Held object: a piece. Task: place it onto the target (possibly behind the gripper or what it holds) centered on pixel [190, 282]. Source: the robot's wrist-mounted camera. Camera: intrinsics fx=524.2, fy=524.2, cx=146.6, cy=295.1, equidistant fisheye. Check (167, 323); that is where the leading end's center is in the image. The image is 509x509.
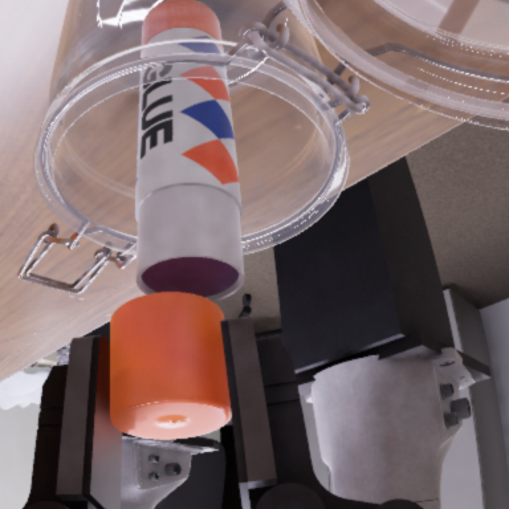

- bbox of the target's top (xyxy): [135, 255, 244, 304]
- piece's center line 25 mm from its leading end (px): (172, 422)
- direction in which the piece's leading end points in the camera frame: [-0.03, -0.83, 0.55]
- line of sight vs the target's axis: 63°
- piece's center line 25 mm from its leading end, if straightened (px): (166, 427)
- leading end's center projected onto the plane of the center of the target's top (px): (167, 296)
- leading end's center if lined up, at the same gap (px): (190, 310)
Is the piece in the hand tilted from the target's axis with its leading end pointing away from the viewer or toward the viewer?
away
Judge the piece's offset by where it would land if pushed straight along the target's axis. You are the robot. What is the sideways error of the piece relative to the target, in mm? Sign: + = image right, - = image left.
-5.5 mm
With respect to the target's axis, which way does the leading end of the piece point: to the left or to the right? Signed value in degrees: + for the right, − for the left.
-3
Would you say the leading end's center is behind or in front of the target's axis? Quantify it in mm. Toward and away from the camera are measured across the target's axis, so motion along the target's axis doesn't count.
behind, 7.5 mm
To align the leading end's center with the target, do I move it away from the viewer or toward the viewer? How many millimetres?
toward, 7.5 mm
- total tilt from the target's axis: 8°
